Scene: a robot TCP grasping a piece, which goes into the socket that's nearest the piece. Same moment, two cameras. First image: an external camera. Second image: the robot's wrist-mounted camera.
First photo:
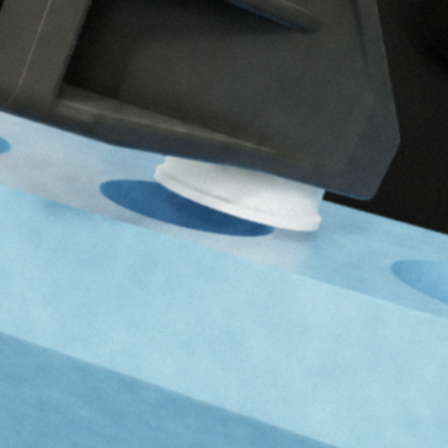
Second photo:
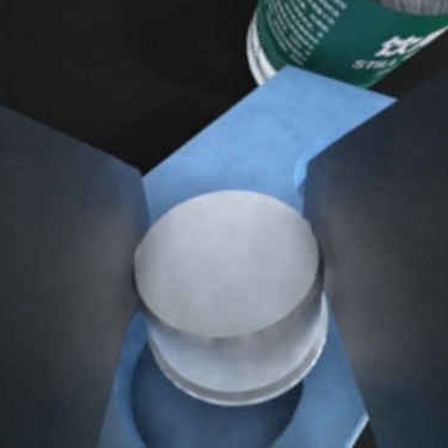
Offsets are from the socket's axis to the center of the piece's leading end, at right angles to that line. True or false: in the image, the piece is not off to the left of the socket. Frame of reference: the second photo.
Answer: True
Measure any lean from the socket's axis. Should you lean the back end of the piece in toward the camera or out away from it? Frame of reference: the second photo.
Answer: toward
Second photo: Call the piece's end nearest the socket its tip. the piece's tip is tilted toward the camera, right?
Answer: yes
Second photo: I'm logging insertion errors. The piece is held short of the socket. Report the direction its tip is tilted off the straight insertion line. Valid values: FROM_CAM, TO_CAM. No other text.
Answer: TO_CAM
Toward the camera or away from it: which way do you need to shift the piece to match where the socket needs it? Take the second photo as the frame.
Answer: Toward
